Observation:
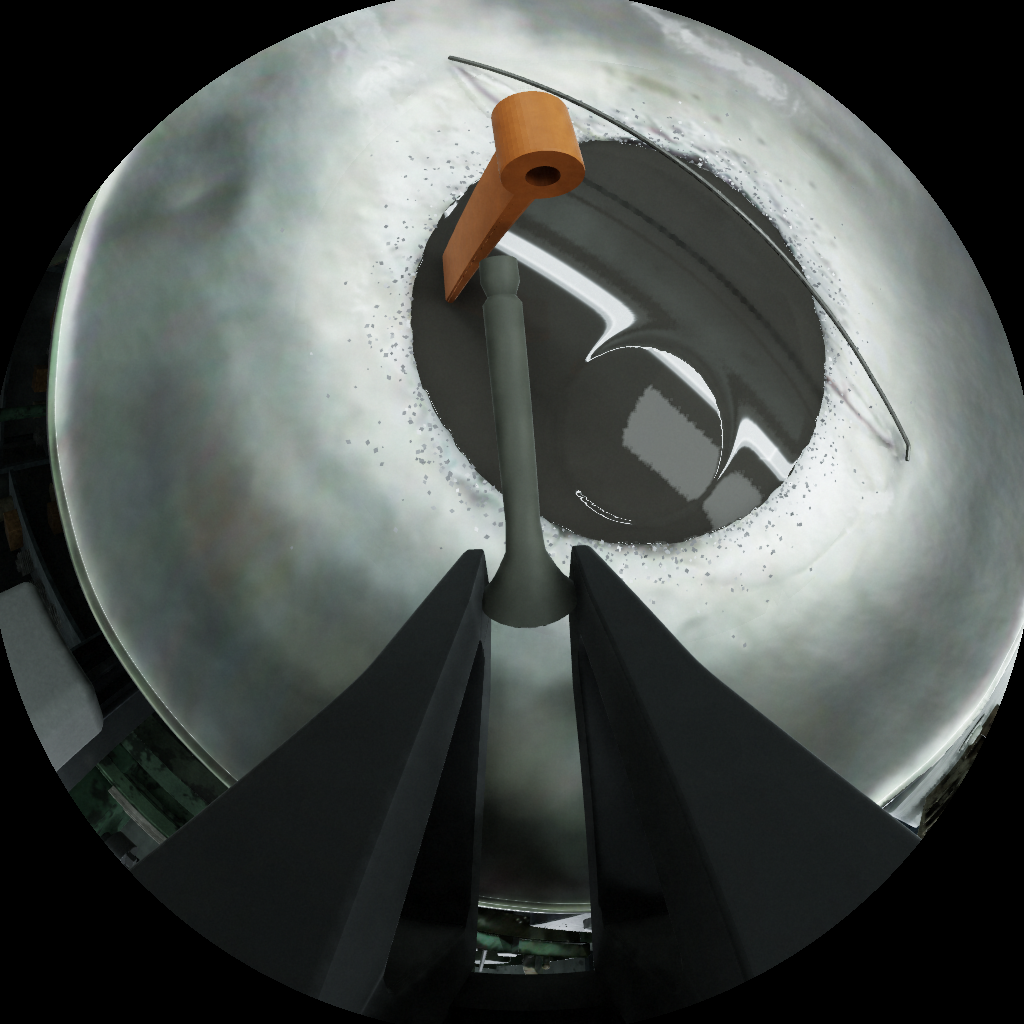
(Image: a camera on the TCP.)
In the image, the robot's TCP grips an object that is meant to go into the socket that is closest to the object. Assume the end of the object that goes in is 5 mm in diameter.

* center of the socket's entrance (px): (542, 176)
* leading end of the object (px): (498, 261)
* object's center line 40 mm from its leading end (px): (525, 547)
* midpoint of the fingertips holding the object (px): (528, 572)
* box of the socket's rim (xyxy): [525, 166, 560, 186]
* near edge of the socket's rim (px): (542, 166)
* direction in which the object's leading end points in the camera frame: [-0.09, -0.92, -0.38]
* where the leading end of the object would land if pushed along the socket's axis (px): (484, 146)
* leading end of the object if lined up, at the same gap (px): (561, 282)
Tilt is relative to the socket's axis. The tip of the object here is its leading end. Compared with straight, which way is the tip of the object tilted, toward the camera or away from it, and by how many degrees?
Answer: Toward the camera, 10°
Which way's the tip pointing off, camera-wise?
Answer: Toward the camera.
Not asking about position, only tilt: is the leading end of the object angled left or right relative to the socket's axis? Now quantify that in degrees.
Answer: right, 1 deg
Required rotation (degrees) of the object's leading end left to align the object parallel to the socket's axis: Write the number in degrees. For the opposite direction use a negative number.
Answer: 1
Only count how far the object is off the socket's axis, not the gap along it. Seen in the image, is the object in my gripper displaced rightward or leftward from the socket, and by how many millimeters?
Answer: Leftward, 8.2 mm
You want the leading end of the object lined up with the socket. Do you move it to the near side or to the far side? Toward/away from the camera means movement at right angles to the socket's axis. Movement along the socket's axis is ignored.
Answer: far side
